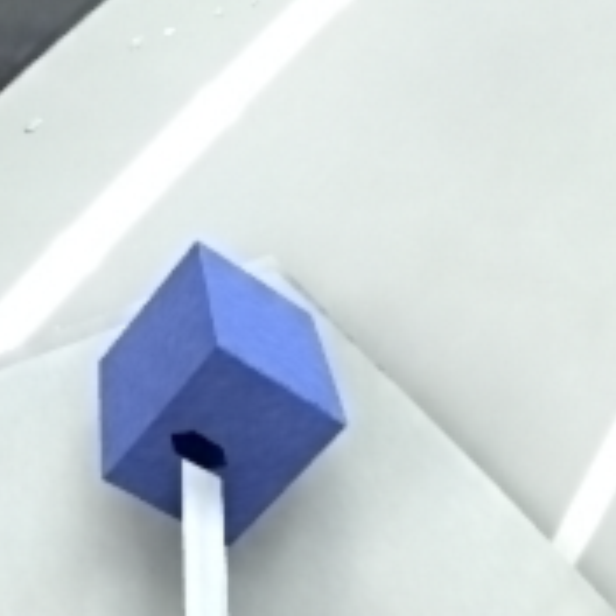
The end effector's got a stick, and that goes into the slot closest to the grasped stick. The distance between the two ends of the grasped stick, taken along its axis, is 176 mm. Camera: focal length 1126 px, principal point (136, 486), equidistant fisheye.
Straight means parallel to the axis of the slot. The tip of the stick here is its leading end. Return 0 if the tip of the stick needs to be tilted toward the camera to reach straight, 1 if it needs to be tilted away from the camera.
1
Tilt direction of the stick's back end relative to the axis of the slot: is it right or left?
Left
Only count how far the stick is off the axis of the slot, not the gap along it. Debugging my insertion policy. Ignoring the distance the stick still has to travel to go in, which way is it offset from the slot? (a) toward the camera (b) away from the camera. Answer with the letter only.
a
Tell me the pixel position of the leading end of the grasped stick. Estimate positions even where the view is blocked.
(201, 468)
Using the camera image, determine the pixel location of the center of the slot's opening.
(199, 450)
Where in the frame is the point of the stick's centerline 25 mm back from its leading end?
(205, 580)
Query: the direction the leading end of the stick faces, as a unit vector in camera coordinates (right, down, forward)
[0.01, -0.72, 0.70]
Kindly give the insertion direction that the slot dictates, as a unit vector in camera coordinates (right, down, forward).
[-0.04, -0.62, 0.79]
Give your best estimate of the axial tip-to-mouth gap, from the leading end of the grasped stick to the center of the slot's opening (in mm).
8.4 mm
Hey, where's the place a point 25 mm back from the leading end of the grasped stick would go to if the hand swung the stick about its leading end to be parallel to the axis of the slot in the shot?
(215, 565)
